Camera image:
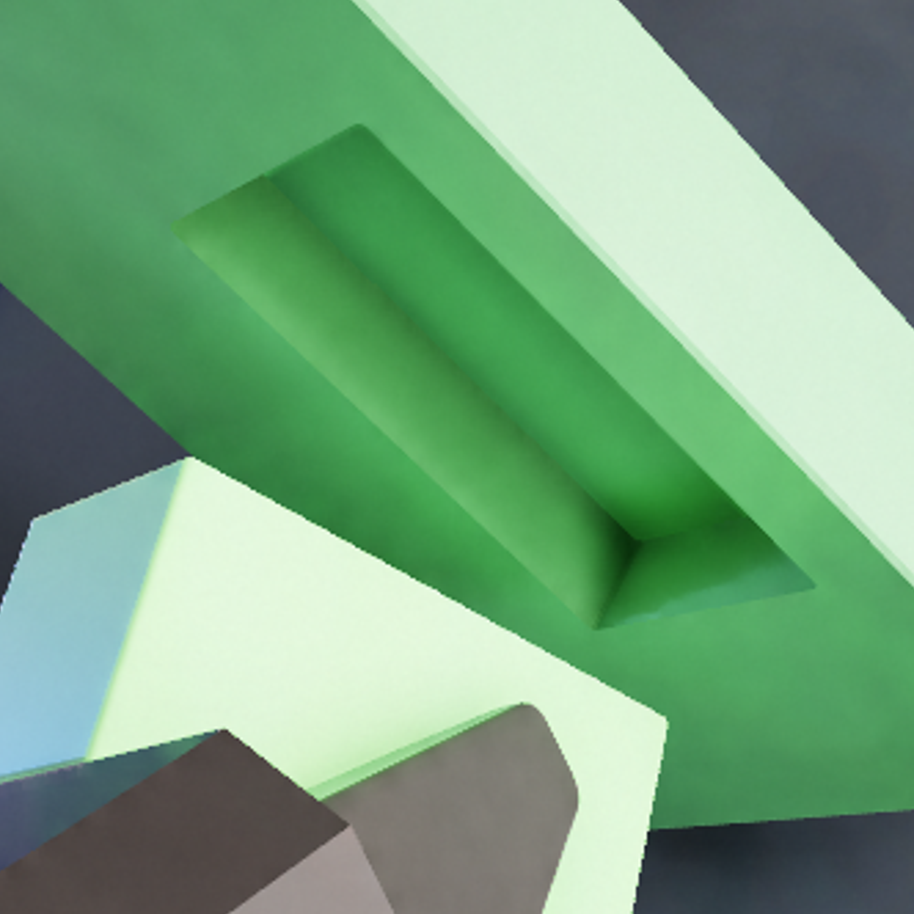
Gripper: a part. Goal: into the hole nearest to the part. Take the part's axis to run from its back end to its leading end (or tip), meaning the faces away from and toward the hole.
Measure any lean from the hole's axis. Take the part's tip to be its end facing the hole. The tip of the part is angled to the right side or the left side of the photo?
It is angled to the left side.
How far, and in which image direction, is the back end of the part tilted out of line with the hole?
13.9° to the right
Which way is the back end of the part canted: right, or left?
It's canted right.
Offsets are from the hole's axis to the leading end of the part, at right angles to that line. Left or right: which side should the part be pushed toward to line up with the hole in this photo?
right
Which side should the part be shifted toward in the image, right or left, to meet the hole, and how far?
Right, 0.7 mm
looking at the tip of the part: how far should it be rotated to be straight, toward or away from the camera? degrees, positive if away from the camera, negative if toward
+4.0°
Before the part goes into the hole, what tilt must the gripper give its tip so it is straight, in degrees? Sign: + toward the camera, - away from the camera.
-4.0°
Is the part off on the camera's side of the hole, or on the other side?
the other side
